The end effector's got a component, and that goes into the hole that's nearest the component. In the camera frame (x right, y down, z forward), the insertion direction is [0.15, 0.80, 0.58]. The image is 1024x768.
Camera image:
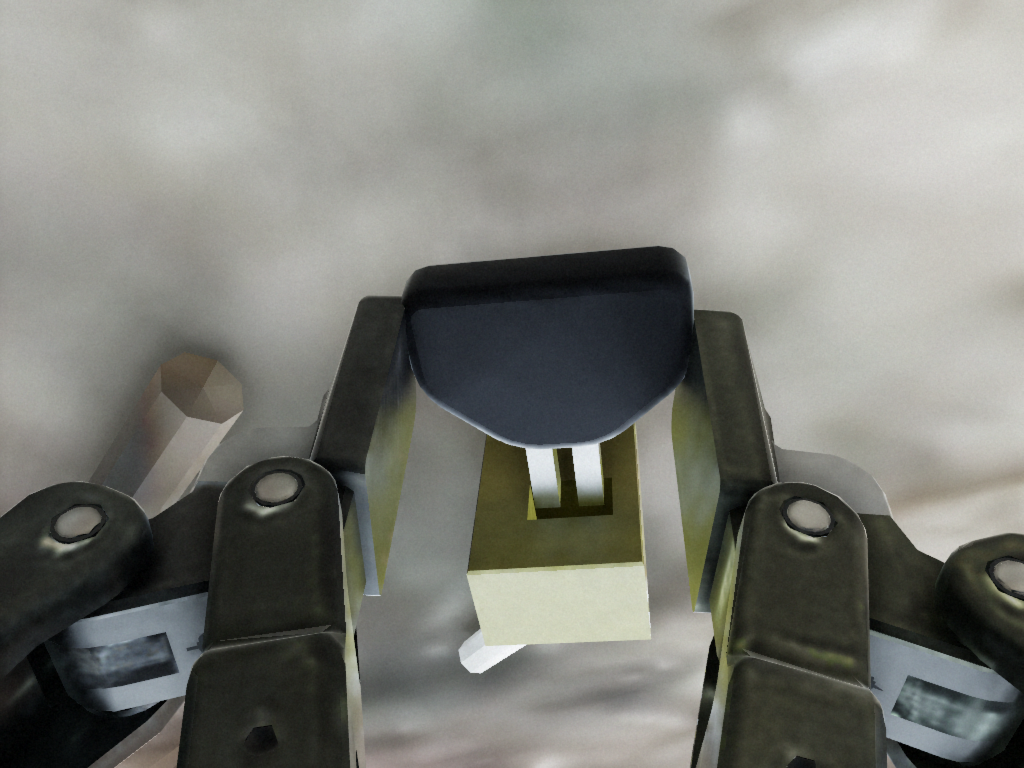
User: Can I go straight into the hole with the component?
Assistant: Yes. It's lined up and straight, so guide it straight in.
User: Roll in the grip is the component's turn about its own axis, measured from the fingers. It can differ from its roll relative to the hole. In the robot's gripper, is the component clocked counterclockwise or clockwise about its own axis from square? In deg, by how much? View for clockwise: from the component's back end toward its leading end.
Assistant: clockwise, 1°
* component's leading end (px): (569, 493)
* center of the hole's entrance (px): (570, 498)
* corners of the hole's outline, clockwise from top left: (530, 482), (611, 477), (613, 514), (527, 520)
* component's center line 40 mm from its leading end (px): (542, 280)
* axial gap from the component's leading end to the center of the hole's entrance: 0.1 cm
